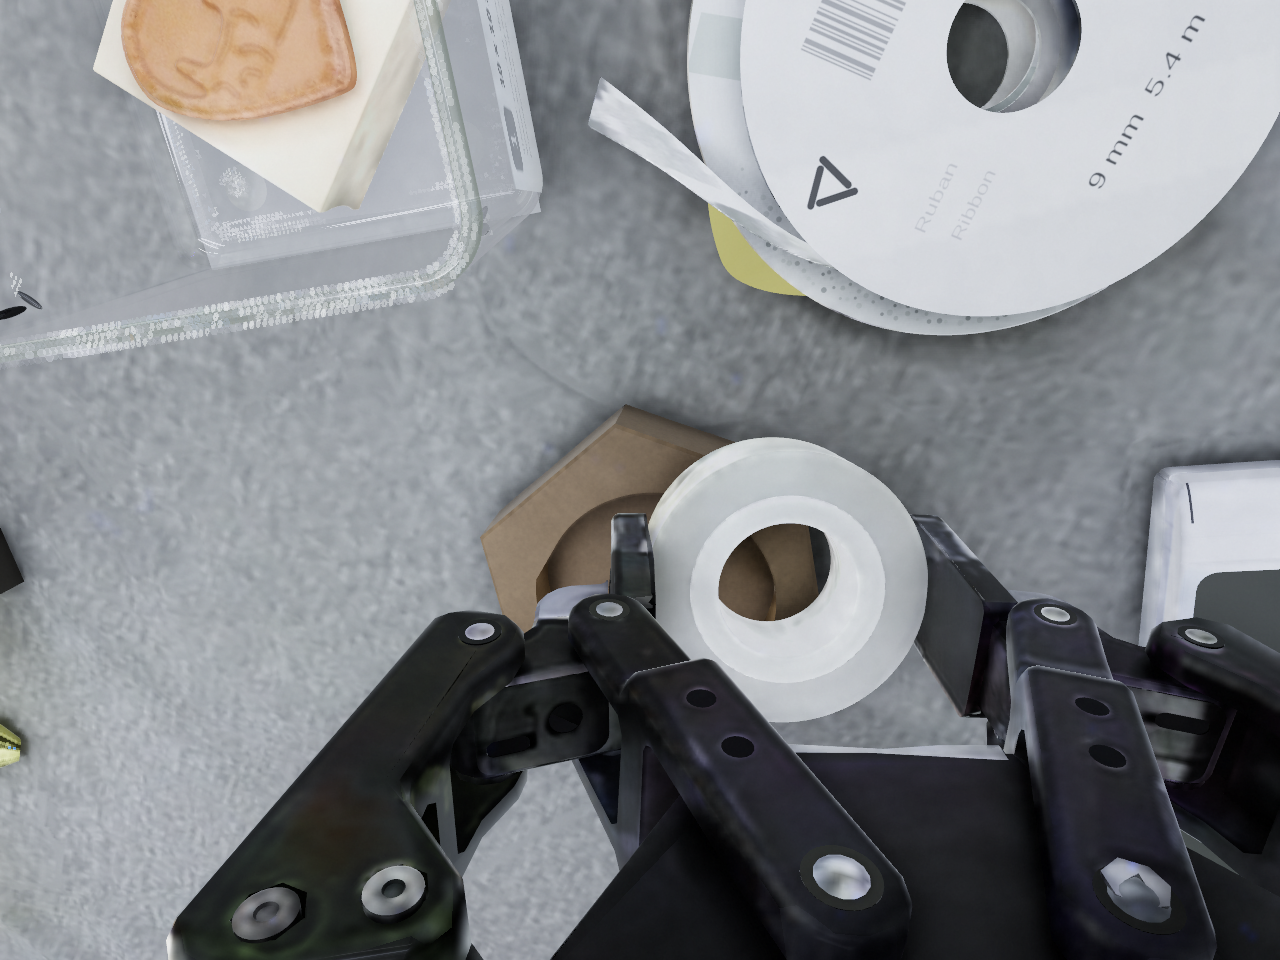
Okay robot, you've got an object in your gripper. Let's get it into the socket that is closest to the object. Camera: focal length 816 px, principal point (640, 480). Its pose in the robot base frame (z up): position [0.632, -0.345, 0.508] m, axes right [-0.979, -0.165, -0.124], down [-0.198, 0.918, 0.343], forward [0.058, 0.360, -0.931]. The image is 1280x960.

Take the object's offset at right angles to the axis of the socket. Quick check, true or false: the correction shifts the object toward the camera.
False
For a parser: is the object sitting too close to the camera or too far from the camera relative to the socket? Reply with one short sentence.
It is too close to the camera.
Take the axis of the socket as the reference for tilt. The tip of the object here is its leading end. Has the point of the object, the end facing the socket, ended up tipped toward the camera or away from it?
Away from it
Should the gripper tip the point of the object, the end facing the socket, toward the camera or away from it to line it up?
Toward the camera
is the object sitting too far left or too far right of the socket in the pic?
too far right
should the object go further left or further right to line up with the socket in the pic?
further left
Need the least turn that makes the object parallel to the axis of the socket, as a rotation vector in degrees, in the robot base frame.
[-11, 7, 0]
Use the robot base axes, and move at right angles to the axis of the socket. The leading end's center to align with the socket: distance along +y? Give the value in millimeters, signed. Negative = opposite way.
20.1
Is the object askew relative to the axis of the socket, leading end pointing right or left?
left
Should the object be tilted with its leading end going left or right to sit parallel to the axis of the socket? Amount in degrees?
8 degrees right
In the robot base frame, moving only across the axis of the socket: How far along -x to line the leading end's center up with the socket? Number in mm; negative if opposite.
-21.2
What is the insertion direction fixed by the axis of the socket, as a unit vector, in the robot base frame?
[0.00, 0.00, -1.00]
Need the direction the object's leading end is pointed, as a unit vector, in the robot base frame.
[0.12, 0.20, -0.97]
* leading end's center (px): (763, 562)
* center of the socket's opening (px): (653, 600)
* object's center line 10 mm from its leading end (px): (772, 576)
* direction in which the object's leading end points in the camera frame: [-0.03, -0.18, 0.98]
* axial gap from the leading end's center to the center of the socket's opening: 10.5 mm
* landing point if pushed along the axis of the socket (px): (762, 541)
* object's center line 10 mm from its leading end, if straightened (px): (764, 584)
